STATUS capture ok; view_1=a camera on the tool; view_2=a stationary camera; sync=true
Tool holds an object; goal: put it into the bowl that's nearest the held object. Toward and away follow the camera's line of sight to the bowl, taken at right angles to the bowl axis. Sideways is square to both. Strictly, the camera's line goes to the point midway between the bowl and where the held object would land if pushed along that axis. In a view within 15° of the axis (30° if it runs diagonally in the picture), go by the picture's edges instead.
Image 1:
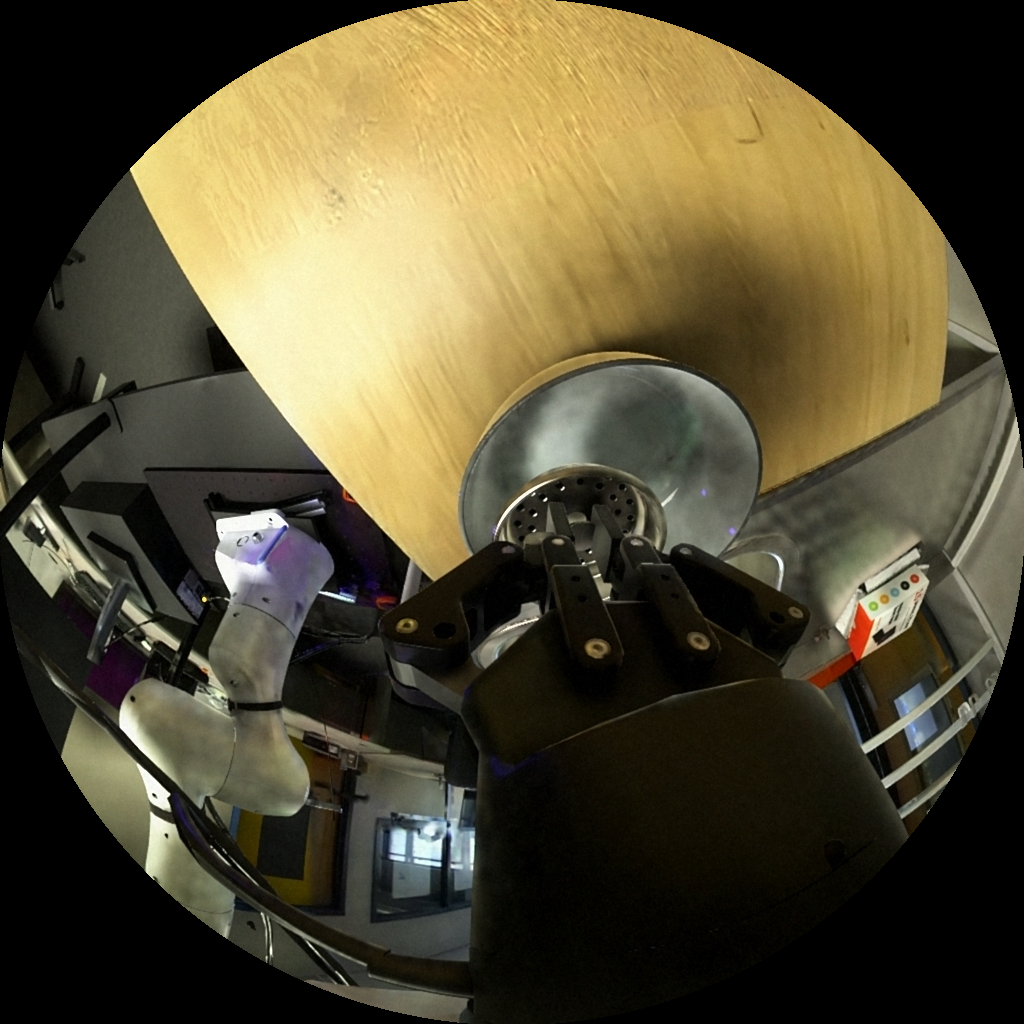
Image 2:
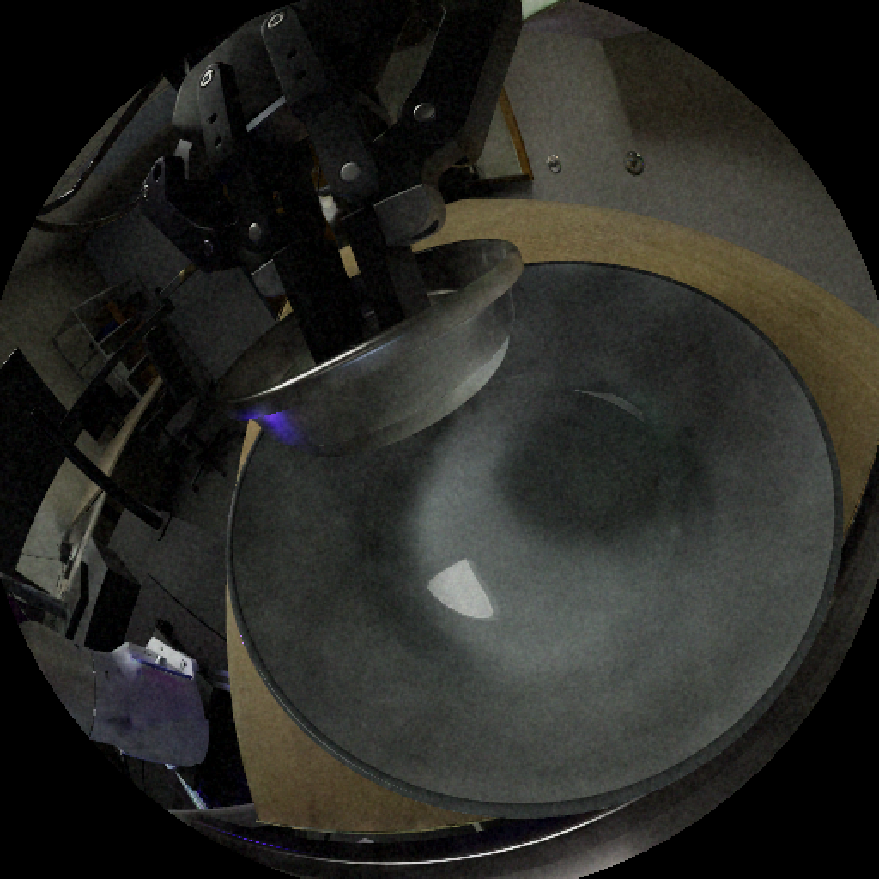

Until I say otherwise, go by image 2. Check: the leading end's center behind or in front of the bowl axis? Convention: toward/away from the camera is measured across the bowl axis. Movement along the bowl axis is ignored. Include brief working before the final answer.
Image 2: leading end at [390, 371], bowl at [502, 386]
Image 1: leading end at [574, 519], bowl at [624, 519]
Let g be the gap along the axis, d the offset away from image 2's camera, and s the offset to the right in image 2
s ≈ -25.7 mm
In image 2 it looks 11.6 mm out along the axis: 0.77 g + 0.63 d + 0.13 s = 11.6
In image 1 it looks -9.2 mm out along the axis: 0.71 g - 0.7 d + 0.1 s = -9.2
Solving: g = 6.4 mm, d = 15.9 mm
=> Behind
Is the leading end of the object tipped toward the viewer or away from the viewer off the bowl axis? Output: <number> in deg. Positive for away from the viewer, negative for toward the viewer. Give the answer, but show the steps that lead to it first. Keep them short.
Leading end at [390, 371]
20 mm back along its center line: [359, 308]
If it were straight, that would be at [358, 311]
The difference has a component of 2.5 px away from the viewer
At about 1.33 px/mm, that's 2.5 / 1.33 = 1.9 mm
Its tail end leans asin(1.9 / 20) = 5° that way, so its leading end points toward the viewer
=> -5
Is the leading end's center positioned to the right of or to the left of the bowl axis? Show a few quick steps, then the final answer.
Leading end at [390, 371], bowl at [502, 386]
Gap along the axis ≈ 6.5 mm
Pushed straight in, it lands at [400, 388]
Its miss has a component of 96.4 px to the left
Scale that way ≈ 3.76 px/mm
Offset = 96.4 / 3.76 = 25.6 mm
=> Left
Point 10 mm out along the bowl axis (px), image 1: [628, 532]
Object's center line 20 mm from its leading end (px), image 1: [580, 545]
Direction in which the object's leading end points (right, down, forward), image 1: [0.00, -0.57, 0.82]
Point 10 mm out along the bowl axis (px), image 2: [494, 353]
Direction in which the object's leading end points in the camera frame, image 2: [0.33, 0.70, 0.64]
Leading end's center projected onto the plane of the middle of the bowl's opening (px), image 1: [572, 511]
